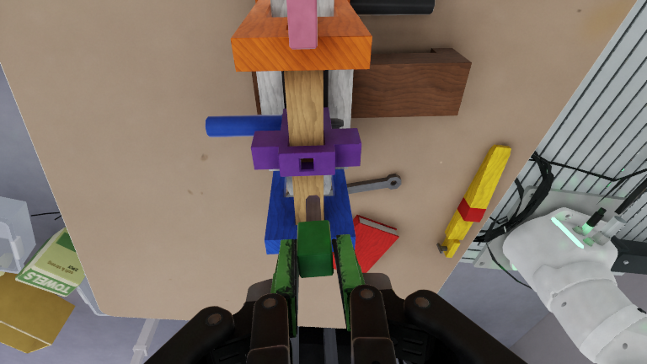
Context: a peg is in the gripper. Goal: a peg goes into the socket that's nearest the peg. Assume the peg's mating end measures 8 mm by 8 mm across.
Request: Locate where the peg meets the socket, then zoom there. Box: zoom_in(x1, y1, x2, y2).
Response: zoom_in(250, 160, 350, 260)
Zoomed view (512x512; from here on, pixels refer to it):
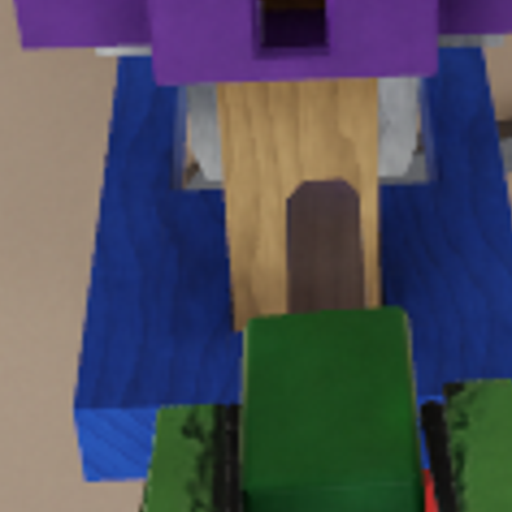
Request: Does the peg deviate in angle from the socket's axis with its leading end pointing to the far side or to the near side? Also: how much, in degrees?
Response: far side, 4°
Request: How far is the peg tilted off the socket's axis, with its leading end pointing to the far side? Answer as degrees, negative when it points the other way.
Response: 4
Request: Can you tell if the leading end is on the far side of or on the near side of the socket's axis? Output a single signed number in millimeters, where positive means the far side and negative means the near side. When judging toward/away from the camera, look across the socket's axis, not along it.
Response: 5.3
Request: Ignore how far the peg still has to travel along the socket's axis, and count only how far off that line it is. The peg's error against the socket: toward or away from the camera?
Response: Away
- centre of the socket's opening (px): [293, 23]
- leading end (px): [324, 196]
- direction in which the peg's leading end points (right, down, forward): [-0.05, -0.55, 0.83]
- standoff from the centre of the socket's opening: 27.3 mm
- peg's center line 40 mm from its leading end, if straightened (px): [334, 468]
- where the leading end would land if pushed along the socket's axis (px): [319, 57]
